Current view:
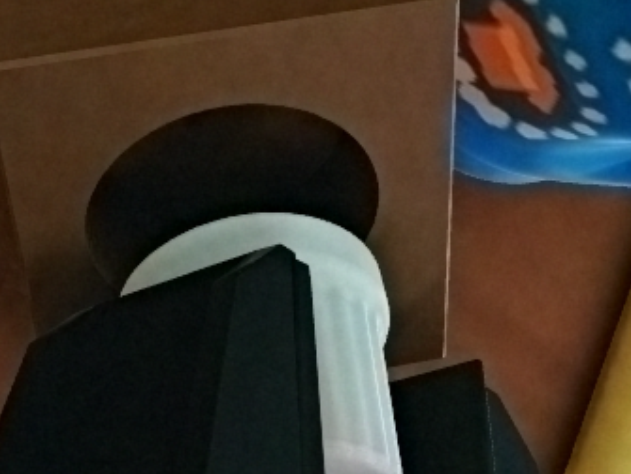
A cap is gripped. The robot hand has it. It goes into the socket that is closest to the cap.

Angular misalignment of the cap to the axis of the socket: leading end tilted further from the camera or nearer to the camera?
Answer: Nearer

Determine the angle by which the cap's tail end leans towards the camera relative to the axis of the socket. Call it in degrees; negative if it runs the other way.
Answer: -4

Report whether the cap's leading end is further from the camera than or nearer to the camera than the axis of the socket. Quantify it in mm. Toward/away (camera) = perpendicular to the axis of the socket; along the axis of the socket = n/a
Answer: Further, 6.2 mm

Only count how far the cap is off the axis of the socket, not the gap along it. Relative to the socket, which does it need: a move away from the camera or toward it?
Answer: toward

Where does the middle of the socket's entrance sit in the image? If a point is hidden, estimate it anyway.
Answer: (234, 217)

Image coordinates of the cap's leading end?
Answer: (248, 294)

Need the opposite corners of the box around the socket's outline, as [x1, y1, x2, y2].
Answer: [85, 104, 379, 318]

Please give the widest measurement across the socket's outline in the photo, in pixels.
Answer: 298 px

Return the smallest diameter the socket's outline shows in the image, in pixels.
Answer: 208 px

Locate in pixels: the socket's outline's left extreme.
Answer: (87, 250)

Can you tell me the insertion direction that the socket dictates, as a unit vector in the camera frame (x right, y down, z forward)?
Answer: [-0.19, -0.58, 0.79]

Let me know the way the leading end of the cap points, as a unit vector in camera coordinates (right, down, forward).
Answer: [-0.17, -0.65, 0.74]

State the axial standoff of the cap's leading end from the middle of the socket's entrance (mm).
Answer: 4.6 mm

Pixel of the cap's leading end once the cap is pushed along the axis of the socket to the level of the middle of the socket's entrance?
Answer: (241, 260)

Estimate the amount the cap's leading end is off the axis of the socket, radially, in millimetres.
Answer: 6.2 mm
